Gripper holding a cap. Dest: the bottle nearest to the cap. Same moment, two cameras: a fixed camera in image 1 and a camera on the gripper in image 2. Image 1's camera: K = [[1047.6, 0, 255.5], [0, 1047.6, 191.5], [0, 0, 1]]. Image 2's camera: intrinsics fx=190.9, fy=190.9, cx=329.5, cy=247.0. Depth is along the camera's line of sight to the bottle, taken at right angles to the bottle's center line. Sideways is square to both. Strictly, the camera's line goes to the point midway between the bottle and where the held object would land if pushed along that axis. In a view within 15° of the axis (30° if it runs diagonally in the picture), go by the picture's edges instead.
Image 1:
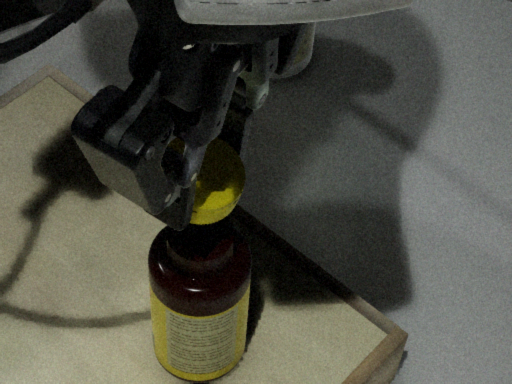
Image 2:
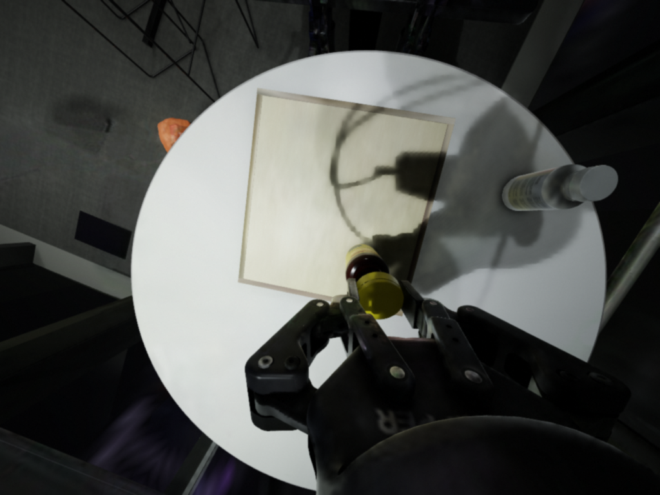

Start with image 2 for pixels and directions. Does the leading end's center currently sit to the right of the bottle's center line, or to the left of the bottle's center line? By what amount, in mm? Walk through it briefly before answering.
Leading end at (376, 291), bottle at (369, 282)
Gap along the axis ≈ 33.2 mm
Pushed straight on, it lands at (371, 278)
Its miss has a component of 2.6 px to the right
Scale that way ≈ 0.96 px/mm
Offset = 2.6 / 0.96 = 2.7 mm
Final answer: 2.7 mm right

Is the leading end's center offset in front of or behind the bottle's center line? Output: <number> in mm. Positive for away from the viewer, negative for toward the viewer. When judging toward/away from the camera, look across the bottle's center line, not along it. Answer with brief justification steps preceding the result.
Image 2: leading end at (376, 291), bottle at (369, 282)
Image 1: leading end at (195, 185), bottle at (200, 233)
Let g be the gap along the axis, d the offset away from image 2's camera, and s the offset to the right in image 2
s ≈ 2.7 mm
In image 2 it looks 9.1 mm out along the axis: 0.35 g + 0.94 d - 0.02 s = 9.1
In image 1 it looks 21.6 mm out along the axis: 0.57 g - 0.14 d + 0.81 s = 21.6
Solving: g = 33.4 mm, d = -2.7 mm
Final answer: -2.7

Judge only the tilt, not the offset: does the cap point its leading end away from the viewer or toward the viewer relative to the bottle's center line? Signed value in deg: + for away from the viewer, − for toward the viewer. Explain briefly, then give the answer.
If it were straight, the cap would be seen about 24° from end-on
It's seen about 38° from end-on
Its tail end leans 38 - 24 = 14° away from the viewer, so its leading end points toward the viewer
Final answer: -14
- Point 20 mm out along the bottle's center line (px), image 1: (200, 208)
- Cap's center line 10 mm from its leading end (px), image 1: (201, 174)
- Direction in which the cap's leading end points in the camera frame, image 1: [-0.28, 0.49, 0.83]
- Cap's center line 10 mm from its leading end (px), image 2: (378, 298)
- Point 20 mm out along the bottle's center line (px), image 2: (372, 289)
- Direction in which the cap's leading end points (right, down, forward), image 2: [0.05, -0.41, 0.91]
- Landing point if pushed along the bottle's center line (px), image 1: (195, 228)
